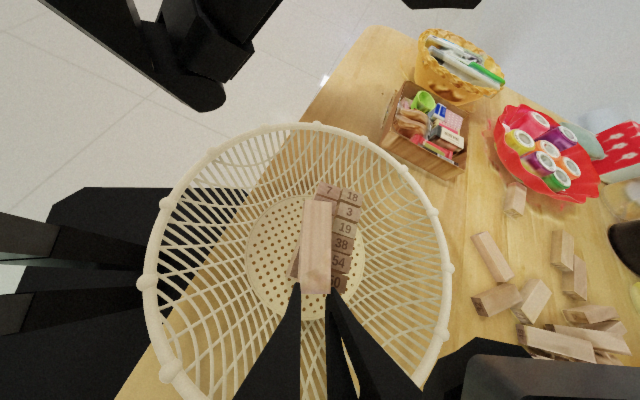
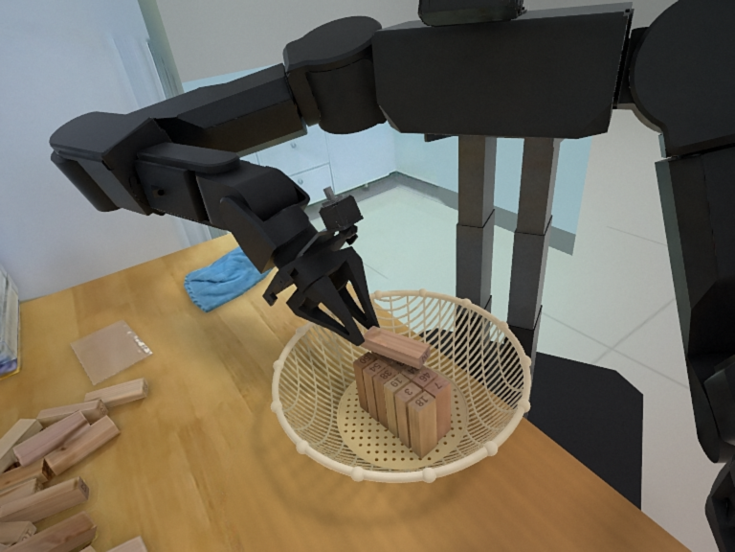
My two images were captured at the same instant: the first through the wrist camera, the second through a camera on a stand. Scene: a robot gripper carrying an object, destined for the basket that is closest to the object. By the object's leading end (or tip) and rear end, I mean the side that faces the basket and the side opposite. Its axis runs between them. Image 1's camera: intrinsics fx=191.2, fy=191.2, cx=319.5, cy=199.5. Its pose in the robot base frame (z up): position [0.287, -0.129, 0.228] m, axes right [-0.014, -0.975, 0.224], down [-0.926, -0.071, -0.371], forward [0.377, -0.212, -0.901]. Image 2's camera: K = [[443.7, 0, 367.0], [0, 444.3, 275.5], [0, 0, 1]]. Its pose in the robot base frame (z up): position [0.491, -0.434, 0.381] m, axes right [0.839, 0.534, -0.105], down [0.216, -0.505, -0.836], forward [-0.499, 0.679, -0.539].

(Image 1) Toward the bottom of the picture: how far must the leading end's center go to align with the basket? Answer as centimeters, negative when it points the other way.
-0.65
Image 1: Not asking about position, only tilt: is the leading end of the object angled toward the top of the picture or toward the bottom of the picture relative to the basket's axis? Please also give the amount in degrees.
1.2° up
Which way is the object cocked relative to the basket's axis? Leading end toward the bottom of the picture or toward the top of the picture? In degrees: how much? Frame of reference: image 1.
1.2° up
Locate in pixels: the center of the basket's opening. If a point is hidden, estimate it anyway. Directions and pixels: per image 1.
x=323, y=238
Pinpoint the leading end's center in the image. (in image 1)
x=313, y=245
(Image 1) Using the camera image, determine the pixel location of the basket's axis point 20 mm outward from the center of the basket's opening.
x=329, y=233
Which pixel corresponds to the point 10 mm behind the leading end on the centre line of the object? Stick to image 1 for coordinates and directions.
x=316, y=244
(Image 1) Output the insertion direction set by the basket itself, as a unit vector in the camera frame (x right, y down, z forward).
[-0.22, 0.37, 0.90]
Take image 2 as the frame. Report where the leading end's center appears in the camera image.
x=395, y=351
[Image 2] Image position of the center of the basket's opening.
x=397, y=361
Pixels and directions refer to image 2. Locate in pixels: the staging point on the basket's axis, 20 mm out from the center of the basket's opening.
x=395, y=346
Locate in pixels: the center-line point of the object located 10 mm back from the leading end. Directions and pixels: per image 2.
x=394, y=343
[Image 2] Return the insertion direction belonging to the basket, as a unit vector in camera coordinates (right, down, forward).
[0.11, 0.84, 0.54]
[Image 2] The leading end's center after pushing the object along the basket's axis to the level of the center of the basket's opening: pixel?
x=396, y=353
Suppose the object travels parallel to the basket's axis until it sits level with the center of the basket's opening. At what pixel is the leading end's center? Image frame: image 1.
x=312, y=246
